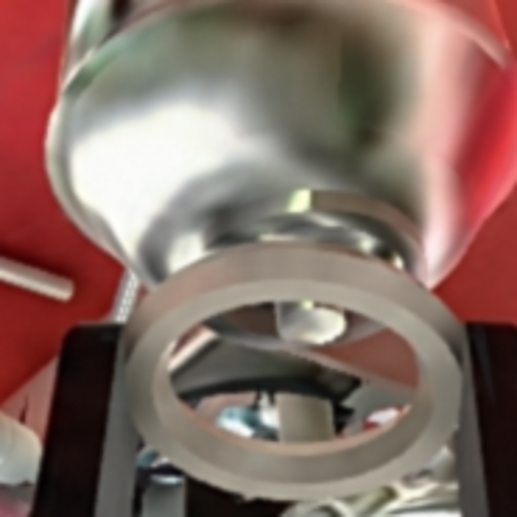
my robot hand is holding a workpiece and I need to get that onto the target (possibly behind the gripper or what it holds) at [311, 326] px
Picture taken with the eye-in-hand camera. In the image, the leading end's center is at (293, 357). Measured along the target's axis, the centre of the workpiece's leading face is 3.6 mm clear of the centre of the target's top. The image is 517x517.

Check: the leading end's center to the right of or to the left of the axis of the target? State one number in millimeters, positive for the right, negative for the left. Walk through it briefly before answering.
Leading end at (293, 357), target at (311, 326)
Gap along the axis ≈ 3.6 mm
Pushed straight on, it lands at (290, 329)
Its miss has a component of 20.8 px to the left
Scale that way ≈ 8.42 px/mm
Offset = 20.8 / 8.42 = 2.5 mm
Final answer: -2.5
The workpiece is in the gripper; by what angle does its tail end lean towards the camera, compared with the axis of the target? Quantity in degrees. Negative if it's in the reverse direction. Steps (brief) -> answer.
If it were straight, the workpiece would be seen about 60° from end-on
It's seen about 51° from end-on
Its tail end leans 60 - 51 = 9° nearer to the camera, so its leading end points further from the camera
Final answer: +9
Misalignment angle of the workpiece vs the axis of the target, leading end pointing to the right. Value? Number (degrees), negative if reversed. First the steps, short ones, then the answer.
Leading end at (293, 357)
10 mm back along its center line: (292, 433)
If it were straight, that would be at (301, 441)
The difference has a component of 8.3 px to the left
At about 9.12 px/mm, that's 8.3 / 9.12 = 0.9 mm
Its tail end leans asin(0.9 / 10) = 5° that way, so its leading end points to the right
Final answer: +5
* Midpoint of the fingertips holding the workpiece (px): (293, 358)
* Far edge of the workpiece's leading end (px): (303, 463)
